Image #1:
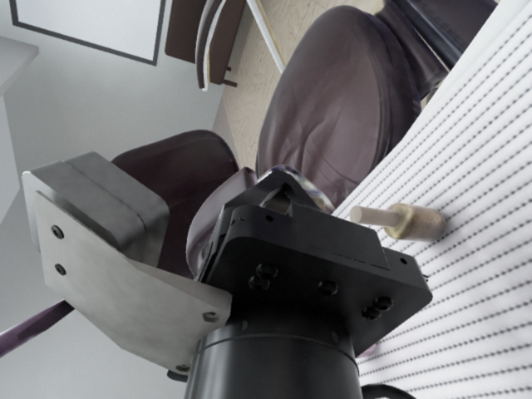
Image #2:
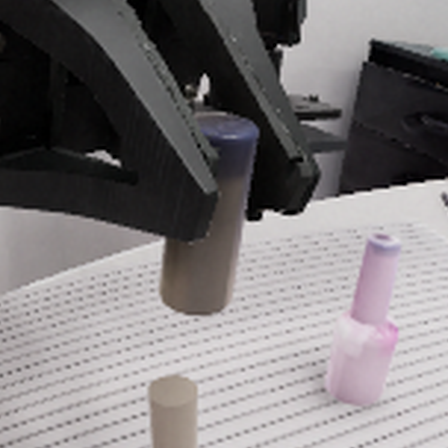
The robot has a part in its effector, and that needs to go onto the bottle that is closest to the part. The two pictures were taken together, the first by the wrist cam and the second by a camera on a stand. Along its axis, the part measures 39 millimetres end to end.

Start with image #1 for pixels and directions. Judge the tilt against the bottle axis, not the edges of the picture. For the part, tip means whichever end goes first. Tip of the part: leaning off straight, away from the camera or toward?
Toward
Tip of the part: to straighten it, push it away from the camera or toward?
Away
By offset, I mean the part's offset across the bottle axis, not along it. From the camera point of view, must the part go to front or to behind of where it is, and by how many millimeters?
To front, 4.8 mm
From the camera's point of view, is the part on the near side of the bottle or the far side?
The far side.
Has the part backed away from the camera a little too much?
Yes
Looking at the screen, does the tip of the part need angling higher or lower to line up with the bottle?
Higher
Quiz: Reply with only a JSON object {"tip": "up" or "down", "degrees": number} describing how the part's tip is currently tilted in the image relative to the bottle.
{"tip": "down", "degrees": 5}
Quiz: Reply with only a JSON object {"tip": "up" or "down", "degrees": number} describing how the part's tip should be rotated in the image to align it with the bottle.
{"tip": "up", "degrees": 5}
